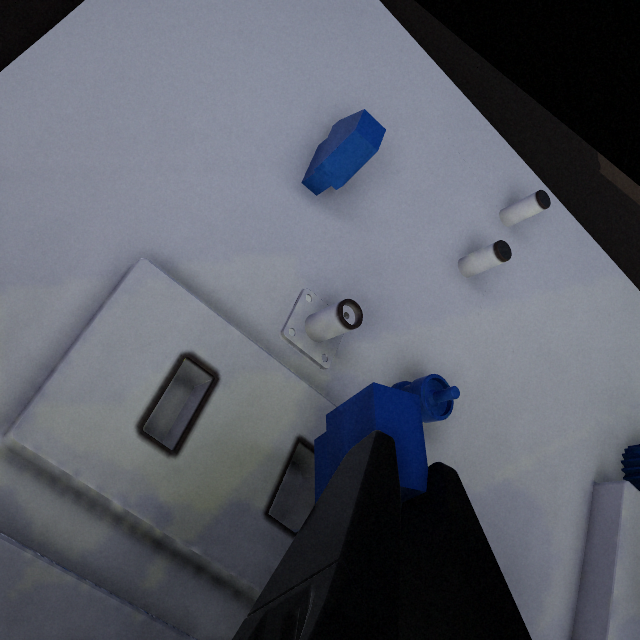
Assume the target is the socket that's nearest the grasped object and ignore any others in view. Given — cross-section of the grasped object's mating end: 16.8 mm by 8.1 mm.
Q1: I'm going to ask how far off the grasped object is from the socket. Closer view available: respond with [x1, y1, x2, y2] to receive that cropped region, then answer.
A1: [180, 360, 460, 640]
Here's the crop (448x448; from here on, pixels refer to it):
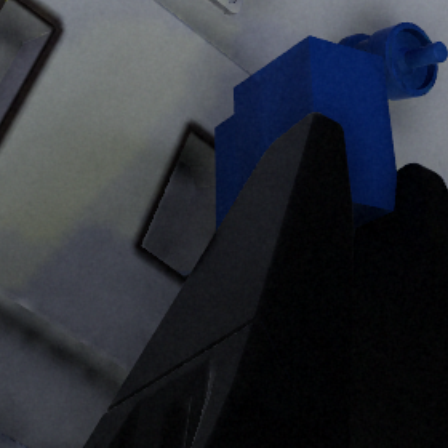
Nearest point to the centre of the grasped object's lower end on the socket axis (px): (251, 197)
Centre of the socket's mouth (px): (195, 205)
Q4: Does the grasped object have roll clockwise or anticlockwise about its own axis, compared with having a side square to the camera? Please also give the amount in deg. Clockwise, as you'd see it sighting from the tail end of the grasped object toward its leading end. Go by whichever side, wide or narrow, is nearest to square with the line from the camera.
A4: Clockwise, 33°
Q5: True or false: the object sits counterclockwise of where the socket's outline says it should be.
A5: True.
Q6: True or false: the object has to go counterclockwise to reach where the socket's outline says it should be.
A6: False.
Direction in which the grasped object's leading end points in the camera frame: [-0.53, 0.48, 0.70]
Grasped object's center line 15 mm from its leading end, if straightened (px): (308, 176)
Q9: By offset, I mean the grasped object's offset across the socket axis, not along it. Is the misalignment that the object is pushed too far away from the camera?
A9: No
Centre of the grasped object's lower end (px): (239, 187)
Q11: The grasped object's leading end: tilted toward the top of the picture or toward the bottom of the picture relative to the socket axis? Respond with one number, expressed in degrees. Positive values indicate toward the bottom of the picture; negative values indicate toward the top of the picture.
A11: +12
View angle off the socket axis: 35°
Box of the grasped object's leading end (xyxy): [214, 127, 263, 247]
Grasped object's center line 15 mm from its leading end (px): (301, 152)
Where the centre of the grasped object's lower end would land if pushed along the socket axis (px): (183, 197)
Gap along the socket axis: 13.9 mm
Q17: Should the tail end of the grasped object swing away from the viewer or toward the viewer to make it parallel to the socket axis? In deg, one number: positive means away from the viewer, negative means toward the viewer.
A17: +1
